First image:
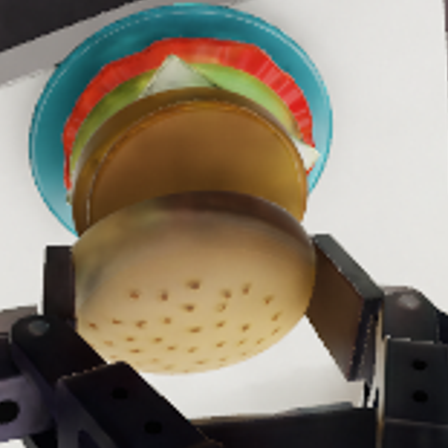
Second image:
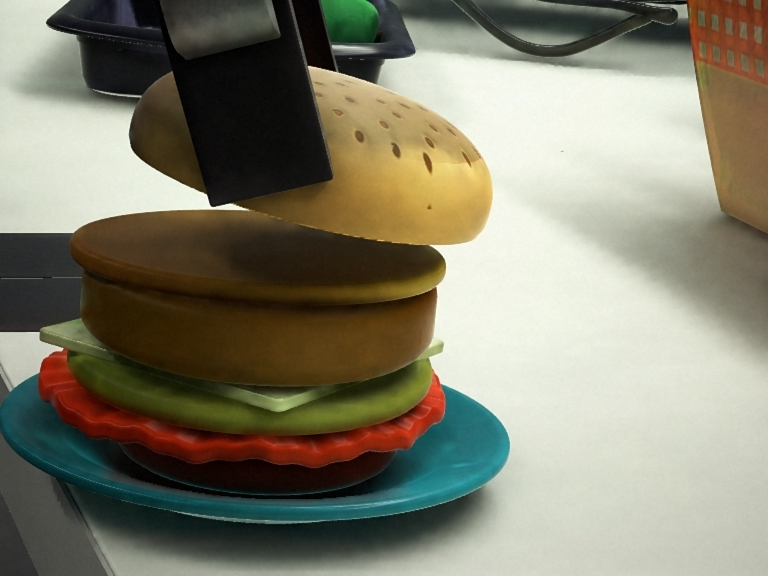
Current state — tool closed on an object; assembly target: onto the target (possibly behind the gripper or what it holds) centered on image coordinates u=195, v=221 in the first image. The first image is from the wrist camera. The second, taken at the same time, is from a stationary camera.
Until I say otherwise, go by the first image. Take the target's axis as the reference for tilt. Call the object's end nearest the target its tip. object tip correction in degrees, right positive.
-2
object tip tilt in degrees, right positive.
2
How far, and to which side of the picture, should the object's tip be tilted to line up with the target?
2° to the left
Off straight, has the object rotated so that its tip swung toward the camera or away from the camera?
Toward the camera
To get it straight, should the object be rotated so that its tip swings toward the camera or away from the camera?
Away from the camera
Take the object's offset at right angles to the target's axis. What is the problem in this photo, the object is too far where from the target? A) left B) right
A
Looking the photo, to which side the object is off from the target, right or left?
Left
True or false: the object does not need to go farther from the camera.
True
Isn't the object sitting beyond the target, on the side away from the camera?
Yes
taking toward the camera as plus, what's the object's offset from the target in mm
-7.0 mm
